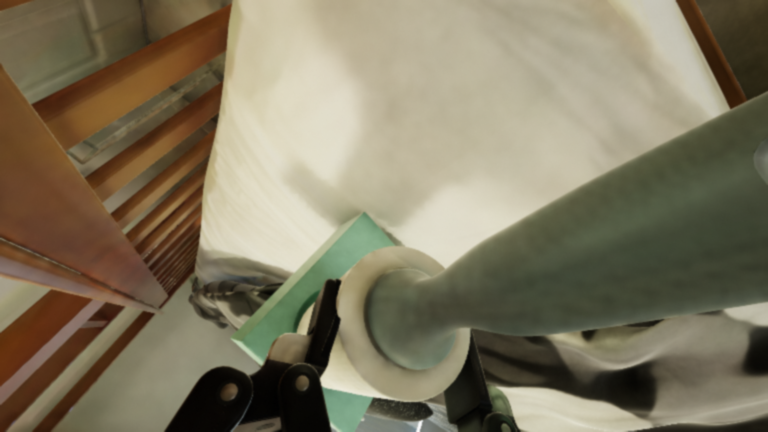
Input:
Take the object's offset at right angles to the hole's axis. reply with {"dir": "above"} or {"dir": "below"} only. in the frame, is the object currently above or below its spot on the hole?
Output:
{"dir": "below"}
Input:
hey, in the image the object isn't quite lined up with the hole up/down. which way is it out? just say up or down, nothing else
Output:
down
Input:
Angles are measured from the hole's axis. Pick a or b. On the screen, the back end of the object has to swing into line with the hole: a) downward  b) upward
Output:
a
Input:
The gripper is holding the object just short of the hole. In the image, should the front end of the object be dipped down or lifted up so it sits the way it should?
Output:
up
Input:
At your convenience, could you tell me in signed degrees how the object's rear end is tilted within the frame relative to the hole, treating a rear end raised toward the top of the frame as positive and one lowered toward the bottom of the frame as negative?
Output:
+7°
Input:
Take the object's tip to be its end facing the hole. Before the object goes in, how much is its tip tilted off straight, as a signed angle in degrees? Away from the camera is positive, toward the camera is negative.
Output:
+10°
